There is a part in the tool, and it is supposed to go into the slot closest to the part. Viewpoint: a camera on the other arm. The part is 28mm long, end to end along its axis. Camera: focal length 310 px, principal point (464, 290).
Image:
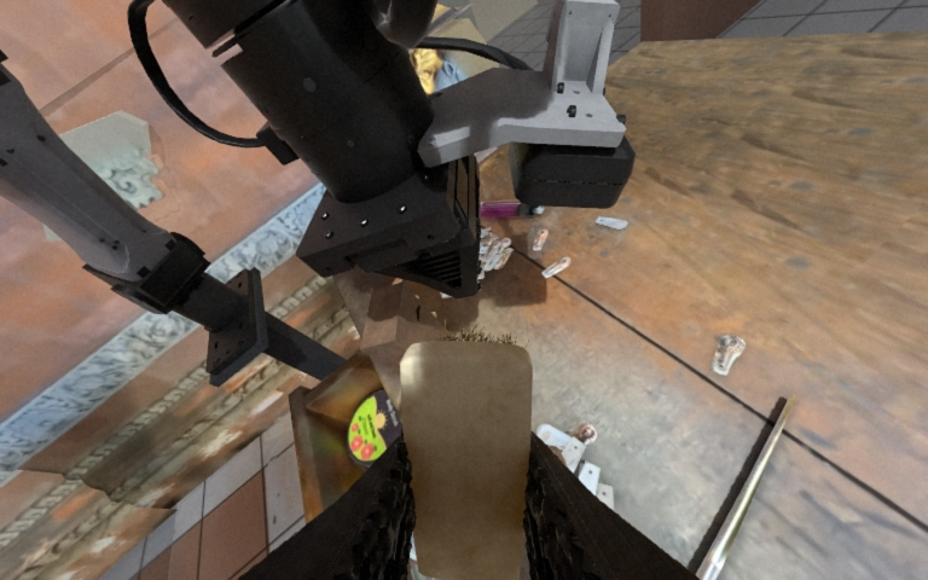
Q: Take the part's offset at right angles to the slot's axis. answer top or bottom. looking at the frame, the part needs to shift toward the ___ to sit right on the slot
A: bottom
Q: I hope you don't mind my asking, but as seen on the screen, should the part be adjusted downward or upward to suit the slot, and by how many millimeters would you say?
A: Downward, 8 mm
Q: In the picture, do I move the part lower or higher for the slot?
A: Move it lower in the picture.
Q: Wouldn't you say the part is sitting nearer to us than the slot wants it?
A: Yes
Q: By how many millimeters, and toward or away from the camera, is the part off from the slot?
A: 5 mm toward the camera.
